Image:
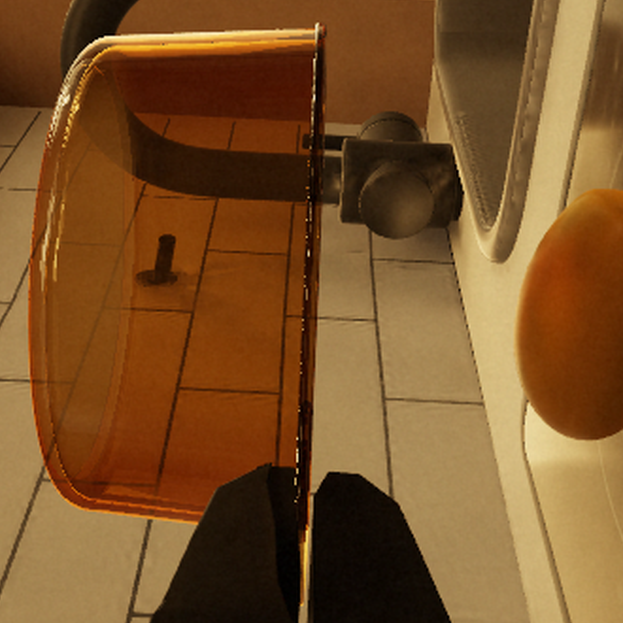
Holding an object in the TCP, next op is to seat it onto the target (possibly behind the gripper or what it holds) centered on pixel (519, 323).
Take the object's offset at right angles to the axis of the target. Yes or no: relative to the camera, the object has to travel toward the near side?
No

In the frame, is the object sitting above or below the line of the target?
Above

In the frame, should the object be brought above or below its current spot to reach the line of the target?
Below

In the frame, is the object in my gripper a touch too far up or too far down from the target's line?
up
